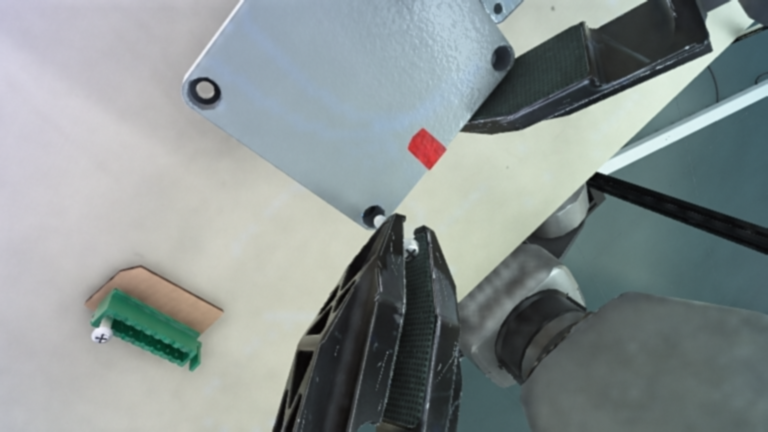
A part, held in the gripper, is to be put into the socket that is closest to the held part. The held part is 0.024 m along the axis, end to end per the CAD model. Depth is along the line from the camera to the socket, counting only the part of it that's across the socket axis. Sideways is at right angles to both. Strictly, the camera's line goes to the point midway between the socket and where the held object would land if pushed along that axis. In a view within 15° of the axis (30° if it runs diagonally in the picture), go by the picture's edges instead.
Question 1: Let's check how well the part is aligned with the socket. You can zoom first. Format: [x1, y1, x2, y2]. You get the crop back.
[330, 170, 440, 280]
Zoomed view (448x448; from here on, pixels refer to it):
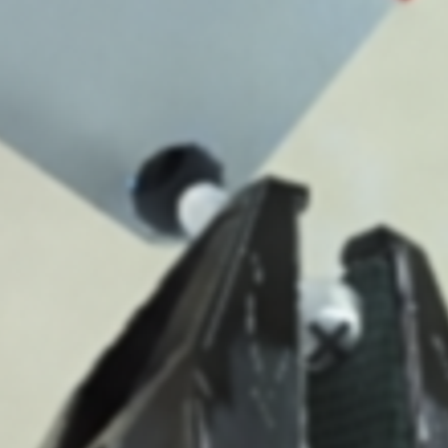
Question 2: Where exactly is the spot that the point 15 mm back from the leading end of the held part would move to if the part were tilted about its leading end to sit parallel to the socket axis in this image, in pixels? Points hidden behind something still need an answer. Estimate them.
[276, 283]
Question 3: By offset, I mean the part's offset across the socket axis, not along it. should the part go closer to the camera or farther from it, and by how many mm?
farther from the camera, 2 mm
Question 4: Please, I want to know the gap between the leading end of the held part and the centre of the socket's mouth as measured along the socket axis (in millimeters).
6
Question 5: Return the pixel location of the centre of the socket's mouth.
[178, 190]
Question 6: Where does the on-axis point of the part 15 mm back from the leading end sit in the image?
[274, 285]
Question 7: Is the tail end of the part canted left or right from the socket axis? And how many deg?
1 degree left
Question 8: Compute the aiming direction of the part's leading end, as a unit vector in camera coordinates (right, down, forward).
[-0.38, -0.38, 0.84]
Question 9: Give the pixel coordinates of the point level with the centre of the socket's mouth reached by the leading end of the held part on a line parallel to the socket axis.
[170, 174]
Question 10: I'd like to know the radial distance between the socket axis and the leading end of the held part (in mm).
2
